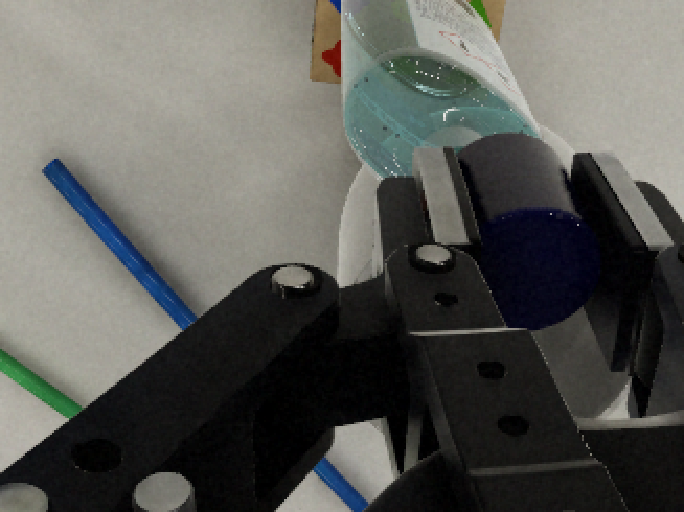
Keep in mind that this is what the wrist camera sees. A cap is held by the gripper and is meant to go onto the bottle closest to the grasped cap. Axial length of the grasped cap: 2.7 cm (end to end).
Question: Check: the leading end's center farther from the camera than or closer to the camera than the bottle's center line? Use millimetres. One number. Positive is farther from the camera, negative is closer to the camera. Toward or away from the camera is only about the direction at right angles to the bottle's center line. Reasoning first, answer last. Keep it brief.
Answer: Leading end at (503, 189), bottle at (454, 161)
Gap along the axis ≈ 19.1 mm
Pushed straight on, it lands at (487, 146)
Its miss has a component of 4.5 px closer to the camera
Scale that way ≈ 4.51 px/mm
Offset = 4.5 / 4.51 = 1.0 mm
Final answer: -1.0
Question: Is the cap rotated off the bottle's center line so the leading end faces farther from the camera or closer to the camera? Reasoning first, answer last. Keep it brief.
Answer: Leading end at (503, 189)
20 mm back along its center line: (522, 252)
If it were straight, that would be at (522, 245)
The difference has a component of 7.3 px farther from the camera
At about 5.16 px/mm, that's 7.3 / 5.16 = 1.4 mm
Its tail end leans asin(1.4 / 20) = 4° that way, so its leading end points closer to the camera
Final answer: Closer
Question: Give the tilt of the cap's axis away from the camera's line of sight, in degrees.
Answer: 33°
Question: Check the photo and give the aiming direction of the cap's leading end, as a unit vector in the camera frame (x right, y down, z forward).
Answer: [0.02, -0.42, 0.91]
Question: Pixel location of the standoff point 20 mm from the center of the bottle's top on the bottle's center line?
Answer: (467, 208)
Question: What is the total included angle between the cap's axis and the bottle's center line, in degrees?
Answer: 4°
